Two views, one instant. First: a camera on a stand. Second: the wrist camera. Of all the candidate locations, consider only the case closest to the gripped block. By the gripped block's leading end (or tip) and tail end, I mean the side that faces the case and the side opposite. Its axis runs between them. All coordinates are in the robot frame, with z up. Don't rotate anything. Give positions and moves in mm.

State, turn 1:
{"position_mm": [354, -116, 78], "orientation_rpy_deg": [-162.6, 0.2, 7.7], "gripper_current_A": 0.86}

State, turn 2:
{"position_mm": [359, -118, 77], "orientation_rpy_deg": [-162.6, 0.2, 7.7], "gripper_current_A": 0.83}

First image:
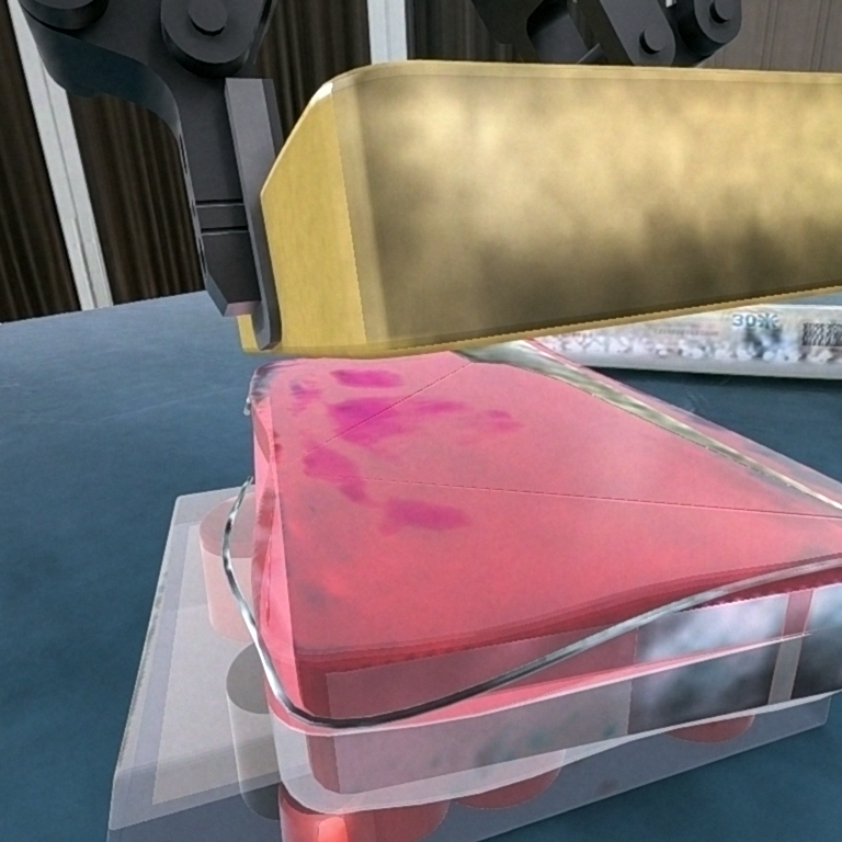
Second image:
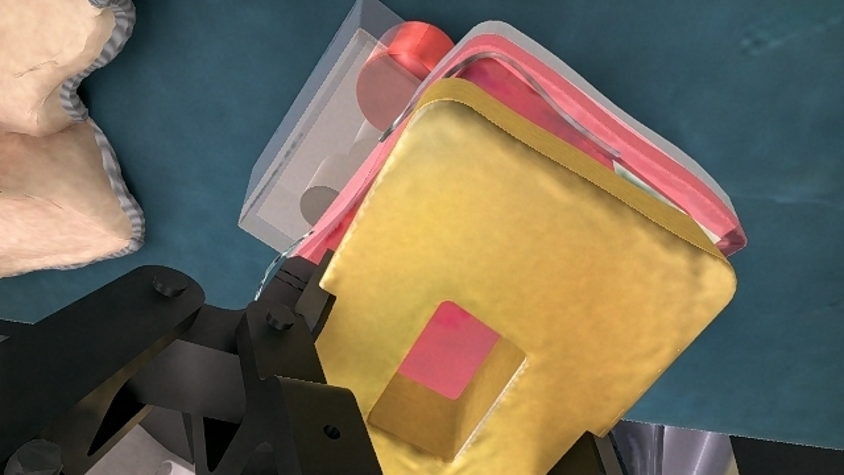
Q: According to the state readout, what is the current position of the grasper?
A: [359, -118, 77]
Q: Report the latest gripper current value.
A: 0.83 A
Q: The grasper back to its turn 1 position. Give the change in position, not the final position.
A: [-5, 2, 1]
